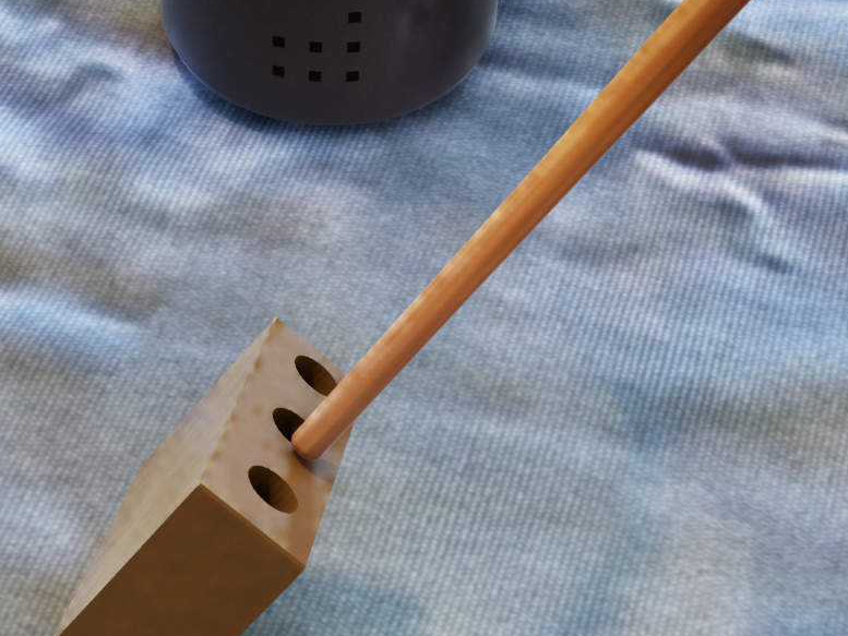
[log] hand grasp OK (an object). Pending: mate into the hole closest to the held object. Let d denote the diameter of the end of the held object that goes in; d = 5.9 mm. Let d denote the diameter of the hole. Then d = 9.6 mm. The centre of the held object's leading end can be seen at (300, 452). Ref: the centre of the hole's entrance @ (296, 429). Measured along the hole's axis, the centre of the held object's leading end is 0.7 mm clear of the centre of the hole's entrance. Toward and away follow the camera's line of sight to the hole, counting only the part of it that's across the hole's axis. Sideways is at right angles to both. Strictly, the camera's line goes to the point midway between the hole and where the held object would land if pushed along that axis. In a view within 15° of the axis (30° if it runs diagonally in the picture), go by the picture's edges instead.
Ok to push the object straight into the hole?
No. Swing the object's rear end 16 deg toward the viewer, pivoting on its leading end. Move the object 3 mm to the left and 7 mm away from the viewer. Then slide it straight in.
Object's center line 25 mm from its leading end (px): (406, 337)
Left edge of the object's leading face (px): (287, 440)
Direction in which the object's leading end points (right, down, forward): [-0.67, 0.73, 0.15]
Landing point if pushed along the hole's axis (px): (297, 455)
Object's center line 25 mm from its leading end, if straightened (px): (400, 347)
